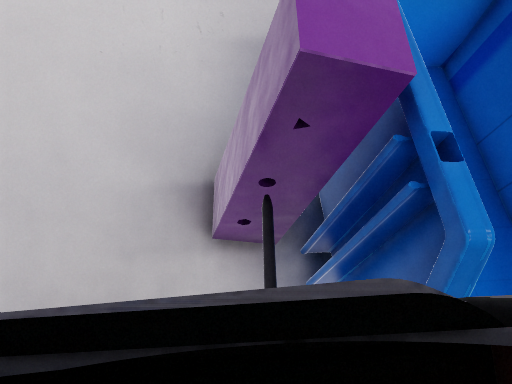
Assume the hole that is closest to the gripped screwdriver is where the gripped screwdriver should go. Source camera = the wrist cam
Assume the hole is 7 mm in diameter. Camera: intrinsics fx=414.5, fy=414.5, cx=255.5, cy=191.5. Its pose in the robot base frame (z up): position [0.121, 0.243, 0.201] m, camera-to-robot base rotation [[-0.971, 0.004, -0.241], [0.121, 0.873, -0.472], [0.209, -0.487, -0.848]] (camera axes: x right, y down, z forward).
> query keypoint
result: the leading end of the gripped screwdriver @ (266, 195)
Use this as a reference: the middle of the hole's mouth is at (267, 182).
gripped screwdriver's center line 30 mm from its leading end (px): (269, 266)
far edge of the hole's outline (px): (267, 187)
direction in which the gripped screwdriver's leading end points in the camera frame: [-0.02, -0.79, 0.62]
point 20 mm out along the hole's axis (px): (268, 228)
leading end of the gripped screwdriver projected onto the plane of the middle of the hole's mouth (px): (266, 173)

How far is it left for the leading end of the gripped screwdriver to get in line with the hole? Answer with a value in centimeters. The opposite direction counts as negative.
0.0

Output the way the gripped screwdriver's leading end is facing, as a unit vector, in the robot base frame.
[-0.14, -0.98, -0.14]

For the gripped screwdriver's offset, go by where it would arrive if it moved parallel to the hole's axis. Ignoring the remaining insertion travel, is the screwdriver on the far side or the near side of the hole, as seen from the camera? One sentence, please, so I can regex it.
It is on the near side.

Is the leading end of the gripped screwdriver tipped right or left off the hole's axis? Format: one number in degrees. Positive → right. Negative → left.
0

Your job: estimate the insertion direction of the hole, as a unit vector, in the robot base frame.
[-0.11, -0.99, 0.00]

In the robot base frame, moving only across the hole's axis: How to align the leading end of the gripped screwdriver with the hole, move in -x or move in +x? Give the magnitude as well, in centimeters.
-x, 0.2 cm

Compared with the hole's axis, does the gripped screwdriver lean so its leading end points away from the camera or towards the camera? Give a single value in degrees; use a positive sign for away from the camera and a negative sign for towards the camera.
8

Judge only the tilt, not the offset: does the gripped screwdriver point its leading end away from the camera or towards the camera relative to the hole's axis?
away
